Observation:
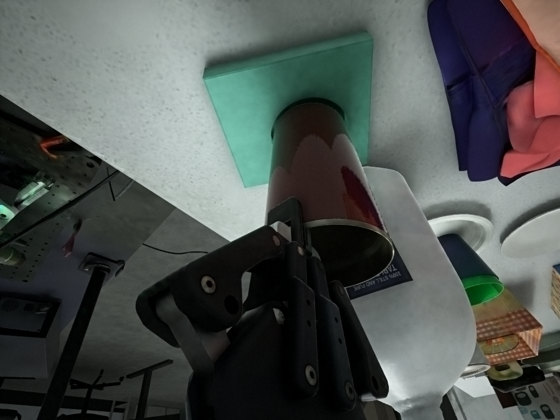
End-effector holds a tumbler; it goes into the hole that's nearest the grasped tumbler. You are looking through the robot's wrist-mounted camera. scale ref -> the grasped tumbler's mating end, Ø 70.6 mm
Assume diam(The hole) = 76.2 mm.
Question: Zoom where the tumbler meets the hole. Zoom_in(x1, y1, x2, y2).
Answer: zoom_in(150, 20, 410, 280)
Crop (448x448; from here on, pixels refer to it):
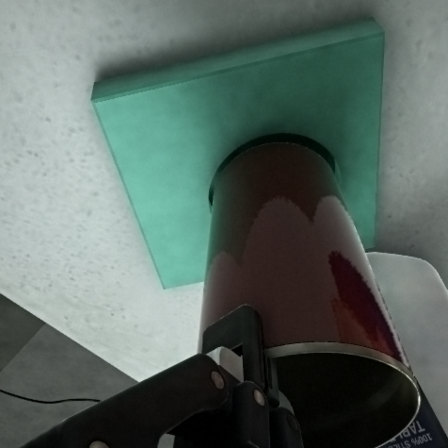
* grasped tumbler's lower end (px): (274, 196)
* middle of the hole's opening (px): (274, 196)
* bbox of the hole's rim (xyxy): [208, 133, 341, 249]
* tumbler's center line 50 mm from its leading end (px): (282, 258)
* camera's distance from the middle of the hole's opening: 30.2 cm
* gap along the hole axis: 4.7 mm
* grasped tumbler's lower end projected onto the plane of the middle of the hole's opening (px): (273, 192)
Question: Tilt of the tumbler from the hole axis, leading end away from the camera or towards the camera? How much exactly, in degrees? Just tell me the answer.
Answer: towards, 1°
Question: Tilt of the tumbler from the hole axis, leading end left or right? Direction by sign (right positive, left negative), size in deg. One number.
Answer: 5
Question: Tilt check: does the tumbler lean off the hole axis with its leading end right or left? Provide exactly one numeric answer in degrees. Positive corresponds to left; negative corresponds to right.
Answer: -5
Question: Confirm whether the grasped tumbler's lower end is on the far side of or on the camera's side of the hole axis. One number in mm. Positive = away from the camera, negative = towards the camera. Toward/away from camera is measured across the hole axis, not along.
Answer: -3.4
